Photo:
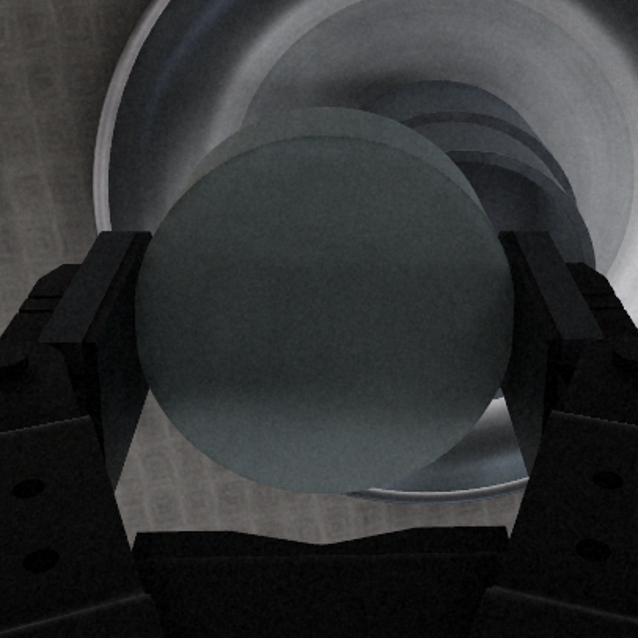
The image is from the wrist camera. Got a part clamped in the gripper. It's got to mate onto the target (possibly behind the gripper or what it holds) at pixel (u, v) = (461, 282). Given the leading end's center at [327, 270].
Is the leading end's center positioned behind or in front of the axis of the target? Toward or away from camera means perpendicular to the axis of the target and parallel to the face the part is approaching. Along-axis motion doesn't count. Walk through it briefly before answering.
Leading end at [327, 270], target at [461, 282]
Gap along the axis ≈ 8.7 mm
Pushed straight on, it lands at [328, 251]
Its miss has a component of 48.8 px toward the viewer
Scale that way ≈ 5.73 px/mm
Offset = 48.8 / 5.73 = 8.5 mm
Answer: In front
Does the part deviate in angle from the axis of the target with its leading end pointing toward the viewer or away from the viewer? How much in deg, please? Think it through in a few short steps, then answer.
If it were straight, the part would be seen about 21° from end-on
It's seen about 19° from end-on
Its back end leans 21 - 19 = 2° toward the viewer, so its leading end points away from the viewer
Answer: 2° away
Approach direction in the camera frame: [-0.05, -0.27, 0.96]
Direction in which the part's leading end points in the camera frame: [-0.05, -0.24, 0.97]
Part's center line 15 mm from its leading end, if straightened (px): [326, 309]
